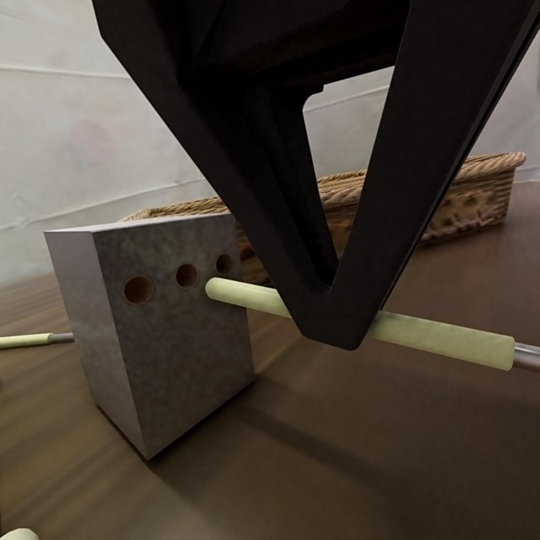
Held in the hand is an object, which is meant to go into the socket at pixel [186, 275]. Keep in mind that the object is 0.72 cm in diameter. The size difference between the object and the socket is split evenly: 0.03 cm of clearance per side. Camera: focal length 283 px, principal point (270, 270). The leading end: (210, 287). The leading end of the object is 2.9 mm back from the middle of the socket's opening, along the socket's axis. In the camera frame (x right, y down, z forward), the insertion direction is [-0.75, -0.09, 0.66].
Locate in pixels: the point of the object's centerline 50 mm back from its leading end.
(353, 318)
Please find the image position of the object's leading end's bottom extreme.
(208, 296)
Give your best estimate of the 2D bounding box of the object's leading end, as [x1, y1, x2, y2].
[203, 277, 217, 296]
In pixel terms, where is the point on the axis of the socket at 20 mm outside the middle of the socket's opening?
(226, 282)
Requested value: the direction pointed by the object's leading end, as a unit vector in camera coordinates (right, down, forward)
[-0.81, -0.12, 0.57]
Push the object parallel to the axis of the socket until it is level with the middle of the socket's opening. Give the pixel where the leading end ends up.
(205, 286)
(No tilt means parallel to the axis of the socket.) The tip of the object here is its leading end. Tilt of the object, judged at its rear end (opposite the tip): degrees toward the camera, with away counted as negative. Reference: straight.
-6°
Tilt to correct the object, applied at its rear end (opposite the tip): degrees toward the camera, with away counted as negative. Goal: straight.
6°
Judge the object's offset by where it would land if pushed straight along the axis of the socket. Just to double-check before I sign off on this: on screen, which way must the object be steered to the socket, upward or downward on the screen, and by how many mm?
Upward, 2.3 mm
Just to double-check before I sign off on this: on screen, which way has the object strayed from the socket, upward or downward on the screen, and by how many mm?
Downward, 2.3 mm
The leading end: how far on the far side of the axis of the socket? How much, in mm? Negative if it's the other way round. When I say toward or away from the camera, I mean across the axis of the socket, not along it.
+8.1
